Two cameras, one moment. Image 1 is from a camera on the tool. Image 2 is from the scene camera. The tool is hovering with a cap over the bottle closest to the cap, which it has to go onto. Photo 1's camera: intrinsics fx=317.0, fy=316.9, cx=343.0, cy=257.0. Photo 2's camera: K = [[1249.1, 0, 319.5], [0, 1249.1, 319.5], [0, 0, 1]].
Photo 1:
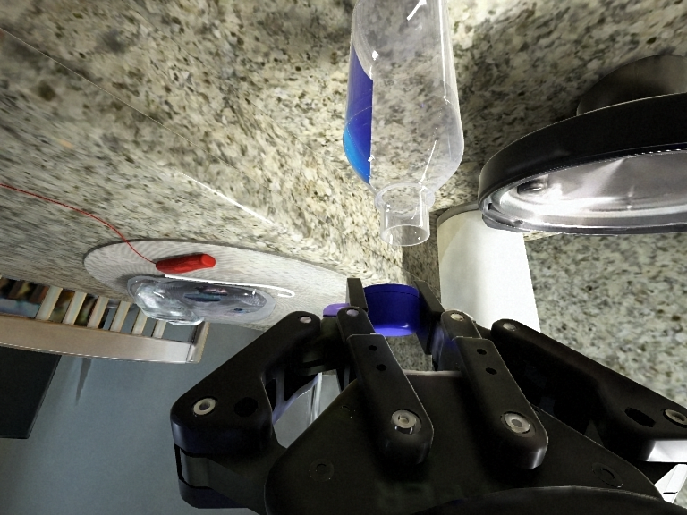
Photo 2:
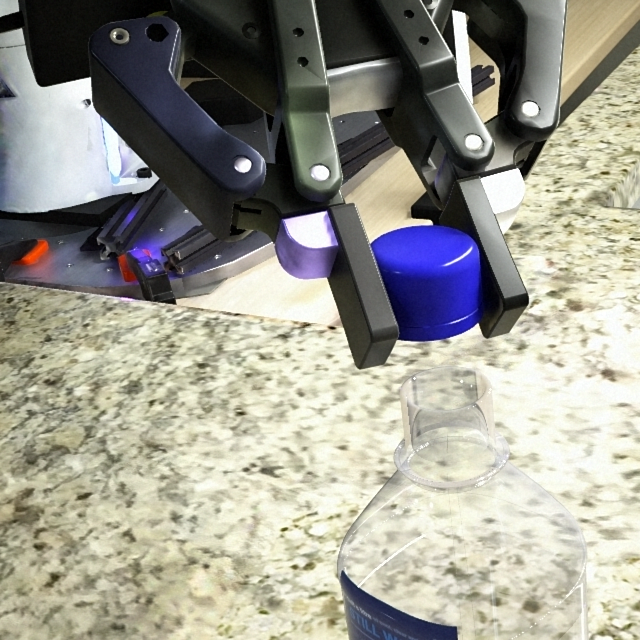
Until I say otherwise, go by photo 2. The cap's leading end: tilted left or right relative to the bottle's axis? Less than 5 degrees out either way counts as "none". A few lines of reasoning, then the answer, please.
Leading end at (424, 314)
10 mm back along its center line: (422, 279)
If it were straight, that would be at (421, 279)
The difference has a component of 1.2 px right
At about 3.98 px/mm, that's 1.2 / 3.98 = 0.3 mm
Its back end leans asin(0.3 / 10) = 2° that way, so its leading end points left
Answer: none
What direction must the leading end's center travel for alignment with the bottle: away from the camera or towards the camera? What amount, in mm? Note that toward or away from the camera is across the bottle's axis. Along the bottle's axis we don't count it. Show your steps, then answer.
Photo 2: leading end at (424, 314), bottle at (445, 389)
Photo 1: leading end at (388, 292), bottle at (404, 235)
Let g be the gap along the axis, d the offset away from photo 2's camera, and s the offset to the right in photo 2
s ≈ -3.6 mm
In photo 2 it looks 19.4 mm out along the axis: 0.86 g + 0.51 d = 19.4
In photo 1 it looks 28.4 mm out along the axis: 0.89 g - 0.38 d + 0.26 s = 28.4
Solving: g = 28.6 mm, d = -10.2 mm
Answer: 10.2 mm away
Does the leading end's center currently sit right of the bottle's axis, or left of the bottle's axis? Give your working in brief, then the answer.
Leading end at (424, 314), bottle at (445, 389)
Gap along the axis ≈ 28.6 mm
Pushed straight on, it lands at (434, 409)
Its miss has a component of 13.3 px left
Scale that way ≈ 3.72 px/mm
Offset = 13.3 / 3.72 = 3.6 mm
Answer: left
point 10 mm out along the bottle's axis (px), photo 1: (405, 253)
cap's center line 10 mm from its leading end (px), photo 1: (388, 312)
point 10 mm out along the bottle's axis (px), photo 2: (442, 357)
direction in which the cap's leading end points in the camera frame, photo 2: [0.09, 0.89, 0.45]
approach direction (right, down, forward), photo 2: [0.12, 0.88, 0.45]
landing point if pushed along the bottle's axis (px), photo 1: (388, 241)
